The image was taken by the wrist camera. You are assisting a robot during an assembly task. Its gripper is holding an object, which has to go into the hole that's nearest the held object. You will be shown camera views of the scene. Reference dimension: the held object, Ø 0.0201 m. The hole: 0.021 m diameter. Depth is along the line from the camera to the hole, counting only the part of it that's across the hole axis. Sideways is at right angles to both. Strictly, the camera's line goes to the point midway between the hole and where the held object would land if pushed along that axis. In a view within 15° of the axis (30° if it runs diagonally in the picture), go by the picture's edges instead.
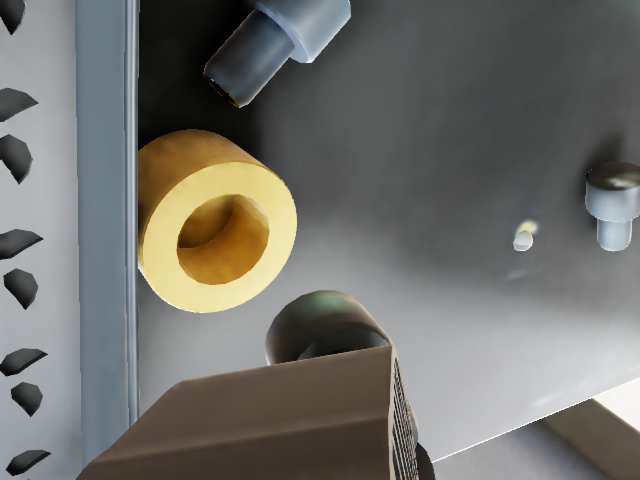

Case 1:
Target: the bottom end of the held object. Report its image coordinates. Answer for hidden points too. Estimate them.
[317, 338]
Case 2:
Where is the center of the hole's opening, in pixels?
[224, 240]
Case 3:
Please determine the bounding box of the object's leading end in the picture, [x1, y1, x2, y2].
[263, 287, 369, 386]
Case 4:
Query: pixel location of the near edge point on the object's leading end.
[284, 302]
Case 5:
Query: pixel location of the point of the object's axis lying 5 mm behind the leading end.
[326, 351]
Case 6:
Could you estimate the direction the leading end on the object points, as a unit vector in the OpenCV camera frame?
[-0.31, -0.33, 0.89]
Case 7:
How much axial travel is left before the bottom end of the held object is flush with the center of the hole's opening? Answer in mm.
30.4 mm
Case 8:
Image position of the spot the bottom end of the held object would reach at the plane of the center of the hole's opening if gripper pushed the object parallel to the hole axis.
[245, 264]
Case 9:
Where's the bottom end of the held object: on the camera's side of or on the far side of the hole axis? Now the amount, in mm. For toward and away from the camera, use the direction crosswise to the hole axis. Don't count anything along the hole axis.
8.4 mm to the far side
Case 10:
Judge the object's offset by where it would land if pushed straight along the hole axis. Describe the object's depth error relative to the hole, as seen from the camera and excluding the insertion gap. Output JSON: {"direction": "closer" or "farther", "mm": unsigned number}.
{"direction": "farther", "mm": 8.4}
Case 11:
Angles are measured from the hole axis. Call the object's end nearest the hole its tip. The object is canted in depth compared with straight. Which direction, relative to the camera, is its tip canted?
Away from the camera
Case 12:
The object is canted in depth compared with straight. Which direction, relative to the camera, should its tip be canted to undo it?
Toward the camera
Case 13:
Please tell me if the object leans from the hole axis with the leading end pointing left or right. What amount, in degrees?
6.2° right
